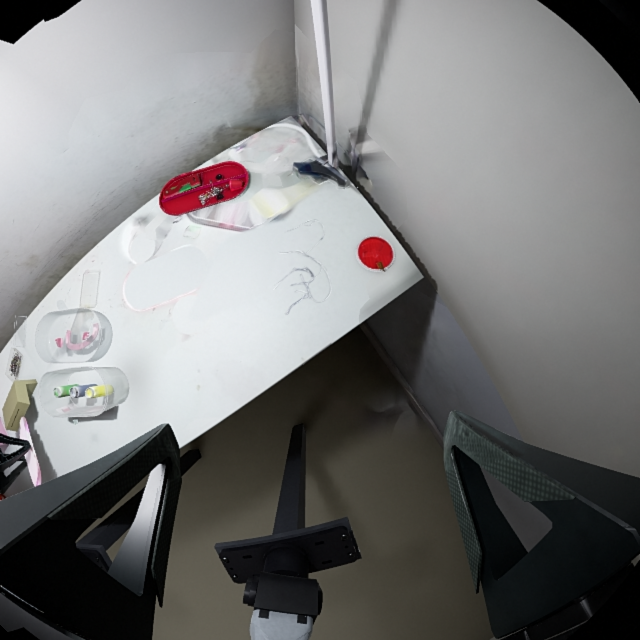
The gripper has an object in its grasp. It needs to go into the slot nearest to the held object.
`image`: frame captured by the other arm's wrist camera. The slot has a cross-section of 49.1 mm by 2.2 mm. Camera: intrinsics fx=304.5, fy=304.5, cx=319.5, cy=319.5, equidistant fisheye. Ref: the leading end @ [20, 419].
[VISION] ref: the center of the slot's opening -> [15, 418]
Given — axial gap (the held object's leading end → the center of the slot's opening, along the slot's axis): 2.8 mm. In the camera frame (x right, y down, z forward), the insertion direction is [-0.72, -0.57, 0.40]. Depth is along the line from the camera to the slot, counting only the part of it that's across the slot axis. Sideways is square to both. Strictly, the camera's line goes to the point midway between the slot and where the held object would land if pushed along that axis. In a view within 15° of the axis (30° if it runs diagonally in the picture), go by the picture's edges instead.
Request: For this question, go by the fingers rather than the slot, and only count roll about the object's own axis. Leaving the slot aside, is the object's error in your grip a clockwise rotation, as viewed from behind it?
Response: Yes

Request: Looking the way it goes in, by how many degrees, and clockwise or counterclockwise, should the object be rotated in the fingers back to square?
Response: It should be rotated 8.7° counterclockwise back to square.

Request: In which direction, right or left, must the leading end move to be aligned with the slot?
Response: left

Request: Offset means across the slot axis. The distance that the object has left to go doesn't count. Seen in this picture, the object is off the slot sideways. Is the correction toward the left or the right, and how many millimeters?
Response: Toward the left, 10 mm

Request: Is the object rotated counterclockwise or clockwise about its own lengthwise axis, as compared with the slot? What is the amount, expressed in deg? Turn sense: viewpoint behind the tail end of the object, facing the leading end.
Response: counterclockwise, 4.8°

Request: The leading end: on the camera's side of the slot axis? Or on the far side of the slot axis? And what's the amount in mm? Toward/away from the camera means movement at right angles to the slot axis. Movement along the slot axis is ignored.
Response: Unclear from this view: somewhere between 4 mm to the camera's side and 7 mm to the far side. A closer look or another angle would help.

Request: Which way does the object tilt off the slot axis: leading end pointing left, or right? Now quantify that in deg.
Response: right, 0.4°

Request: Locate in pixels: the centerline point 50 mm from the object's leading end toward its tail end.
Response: [26, 443]

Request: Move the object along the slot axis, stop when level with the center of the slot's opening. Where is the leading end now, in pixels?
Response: [20, 418]

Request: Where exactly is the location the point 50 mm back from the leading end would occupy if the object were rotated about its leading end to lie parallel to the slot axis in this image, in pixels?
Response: [26, 443]
